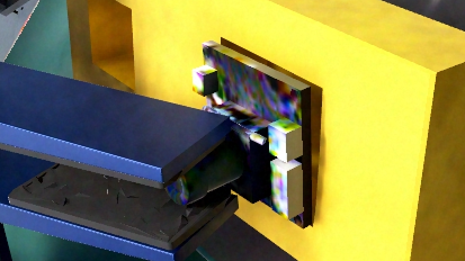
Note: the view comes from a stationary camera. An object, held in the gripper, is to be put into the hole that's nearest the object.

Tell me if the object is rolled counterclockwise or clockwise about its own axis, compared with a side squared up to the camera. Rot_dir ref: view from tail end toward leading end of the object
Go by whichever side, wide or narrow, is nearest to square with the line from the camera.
Clockwise
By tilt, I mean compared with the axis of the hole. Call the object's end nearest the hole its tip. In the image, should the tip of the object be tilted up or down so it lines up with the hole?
down
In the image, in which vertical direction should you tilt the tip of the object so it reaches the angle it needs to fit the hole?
Down
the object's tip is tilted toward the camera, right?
yes
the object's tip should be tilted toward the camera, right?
no
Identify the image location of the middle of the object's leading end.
(260, 130)
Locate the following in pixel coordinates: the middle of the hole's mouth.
(266, 130)
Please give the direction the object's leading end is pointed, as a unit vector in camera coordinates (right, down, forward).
[0.74, -0.32, 0.59]
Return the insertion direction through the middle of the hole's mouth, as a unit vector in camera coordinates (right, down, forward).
[0.74, -0.27, 0.62]
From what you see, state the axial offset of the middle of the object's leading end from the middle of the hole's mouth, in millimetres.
1.7 mm
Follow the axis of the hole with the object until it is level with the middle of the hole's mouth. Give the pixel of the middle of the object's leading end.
(266, 128)
